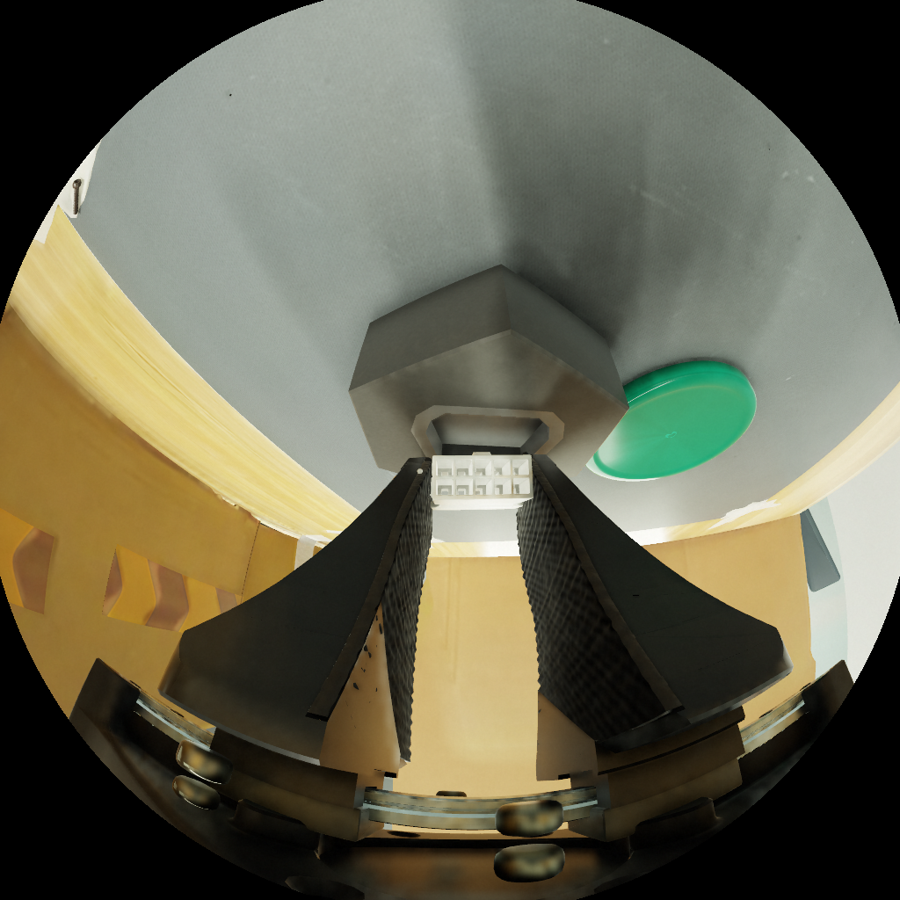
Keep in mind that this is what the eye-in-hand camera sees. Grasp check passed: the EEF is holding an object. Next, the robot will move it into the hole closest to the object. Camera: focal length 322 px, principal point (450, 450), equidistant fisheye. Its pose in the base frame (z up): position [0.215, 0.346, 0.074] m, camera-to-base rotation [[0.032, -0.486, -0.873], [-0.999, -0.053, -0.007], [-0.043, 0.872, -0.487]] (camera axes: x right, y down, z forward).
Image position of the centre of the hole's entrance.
(486, 443)
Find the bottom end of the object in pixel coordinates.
(477, 461)
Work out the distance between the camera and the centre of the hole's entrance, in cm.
9.2 cm
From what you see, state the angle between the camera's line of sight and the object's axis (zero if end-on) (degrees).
78
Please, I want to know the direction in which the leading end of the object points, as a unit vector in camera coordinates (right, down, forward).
[-0.01, -0.97, 0.24]
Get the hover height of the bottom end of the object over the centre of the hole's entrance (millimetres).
8.8
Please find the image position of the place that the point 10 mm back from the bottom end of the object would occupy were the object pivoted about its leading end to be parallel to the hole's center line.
(477, 497)
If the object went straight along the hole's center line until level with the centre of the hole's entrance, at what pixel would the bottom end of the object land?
(477, 432)
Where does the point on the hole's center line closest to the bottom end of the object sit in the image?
(487, 471)
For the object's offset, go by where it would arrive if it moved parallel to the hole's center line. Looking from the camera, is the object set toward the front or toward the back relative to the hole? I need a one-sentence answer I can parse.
It is set toward the front.
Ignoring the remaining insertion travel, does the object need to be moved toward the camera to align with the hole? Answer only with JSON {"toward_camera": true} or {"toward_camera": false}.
{"toward_camera": false}
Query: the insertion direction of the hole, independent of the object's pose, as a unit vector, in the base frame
[0.00, 0.00, -1.00]
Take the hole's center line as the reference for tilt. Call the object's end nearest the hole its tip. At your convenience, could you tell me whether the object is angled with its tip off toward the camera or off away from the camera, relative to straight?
Toward
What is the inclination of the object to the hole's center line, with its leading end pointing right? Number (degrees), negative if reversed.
-1
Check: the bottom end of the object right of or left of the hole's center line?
Left
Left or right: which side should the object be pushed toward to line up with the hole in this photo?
right
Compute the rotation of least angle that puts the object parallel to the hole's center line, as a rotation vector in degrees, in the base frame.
[-3, 15, 0]
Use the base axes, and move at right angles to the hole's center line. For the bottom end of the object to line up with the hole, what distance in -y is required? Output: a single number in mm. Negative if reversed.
3.3
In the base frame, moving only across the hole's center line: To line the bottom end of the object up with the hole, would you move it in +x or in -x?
-x
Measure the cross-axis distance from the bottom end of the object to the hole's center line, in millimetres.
6.5
